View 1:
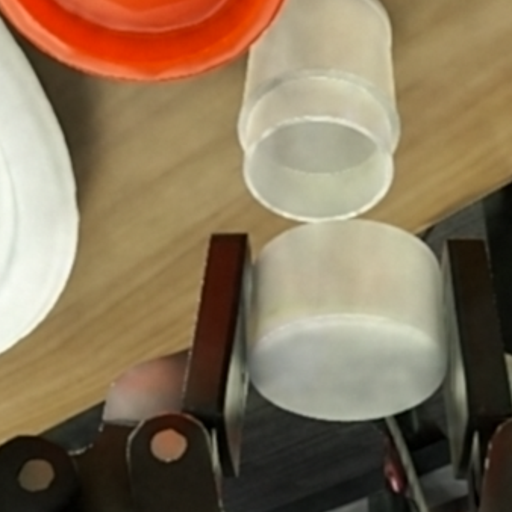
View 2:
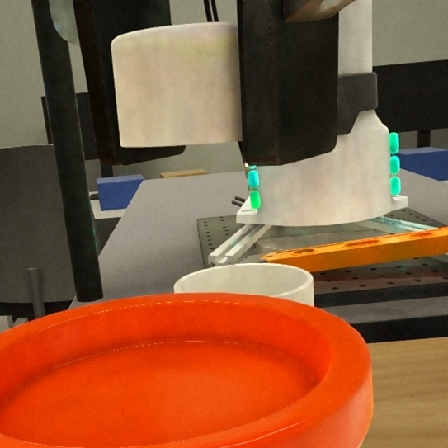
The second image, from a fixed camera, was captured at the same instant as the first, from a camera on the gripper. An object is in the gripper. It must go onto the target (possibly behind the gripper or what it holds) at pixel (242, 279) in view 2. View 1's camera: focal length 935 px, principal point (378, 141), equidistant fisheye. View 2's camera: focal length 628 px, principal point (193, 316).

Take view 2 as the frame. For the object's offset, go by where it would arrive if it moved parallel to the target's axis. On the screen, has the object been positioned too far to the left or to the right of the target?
It has been positioned too far to the left.
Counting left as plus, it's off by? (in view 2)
6 mm
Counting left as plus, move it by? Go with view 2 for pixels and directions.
-6 mm
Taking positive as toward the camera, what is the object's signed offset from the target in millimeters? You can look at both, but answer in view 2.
-1 mm
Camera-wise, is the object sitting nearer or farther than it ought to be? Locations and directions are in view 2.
farther
